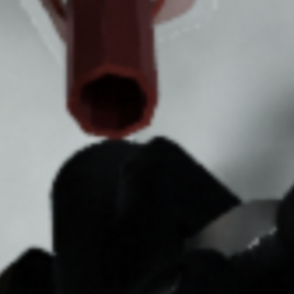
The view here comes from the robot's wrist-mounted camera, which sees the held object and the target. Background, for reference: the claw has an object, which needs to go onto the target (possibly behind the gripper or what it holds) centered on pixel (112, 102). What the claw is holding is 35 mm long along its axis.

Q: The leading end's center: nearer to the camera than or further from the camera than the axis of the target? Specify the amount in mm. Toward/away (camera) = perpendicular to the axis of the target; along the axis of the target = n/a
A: further, 2.7 mm
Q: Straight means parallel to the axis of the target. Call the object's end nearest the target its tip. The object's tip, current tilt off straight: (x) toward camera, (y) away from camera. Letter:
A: y
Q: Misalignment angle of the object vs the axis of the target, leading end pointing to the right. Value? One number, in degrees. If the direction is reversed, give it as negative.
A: -2
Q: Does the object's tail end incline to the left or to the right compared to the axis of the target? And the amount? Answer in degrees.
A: right, 2°
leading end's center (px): x=115, y=196
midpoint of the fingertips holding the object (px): x=136, y=253
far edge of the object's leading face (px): x=118, y=252
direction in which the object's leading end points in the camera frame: [-0.14, -0.52, 0.84]
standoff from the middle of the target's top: 17.6 mm
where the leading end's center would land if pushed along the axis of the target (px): x=112, y=119
